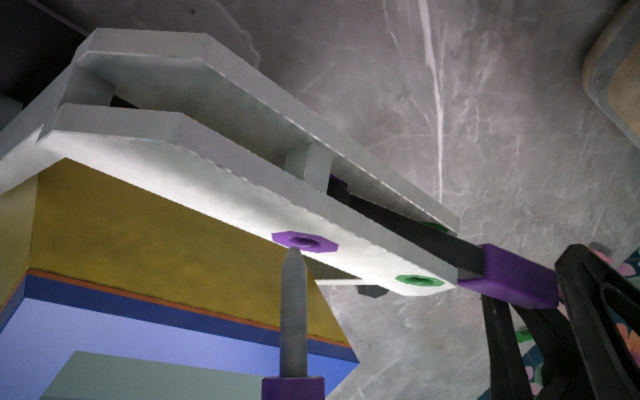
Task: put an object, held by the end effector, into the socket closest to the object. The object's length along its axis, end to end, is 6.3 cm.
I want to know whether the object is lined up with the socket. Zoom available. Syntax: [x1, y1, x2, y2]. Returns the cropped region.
[170, 140, 400, 370]
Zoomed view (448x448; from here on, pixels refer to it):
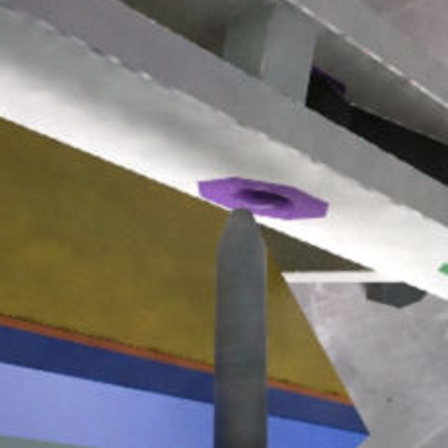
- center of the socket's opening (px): (262, 200)
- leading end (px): (241, 209)
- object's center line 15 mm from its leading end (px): (240, 337)
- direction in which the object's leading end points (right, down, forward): [-0.02, -0.95, 0.32]
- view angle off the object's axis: 77°
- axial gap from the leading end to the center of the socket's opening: 3.7 mm
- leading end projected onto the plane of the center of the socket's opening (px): (246, 179)
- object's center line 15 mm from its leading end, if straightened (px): (217, 335)
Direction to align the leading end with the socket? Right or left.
right
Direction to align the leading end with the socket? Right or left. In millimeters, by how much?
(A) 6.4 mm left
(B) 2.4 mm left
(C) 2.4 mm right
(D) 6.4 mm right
C
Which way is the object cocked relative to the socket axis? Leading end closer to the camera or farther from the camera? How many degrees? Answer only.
1° closer
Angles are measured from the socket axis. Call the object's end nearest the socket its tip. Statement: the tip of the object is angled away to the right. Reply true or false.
false
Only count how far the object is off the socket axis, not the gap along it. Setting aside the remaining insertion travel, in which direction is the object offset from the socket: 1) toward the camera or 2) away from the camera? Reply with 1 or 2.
1
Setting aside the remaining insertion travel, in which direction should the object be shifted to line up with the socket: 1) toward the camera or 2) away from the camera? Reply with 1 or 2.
2
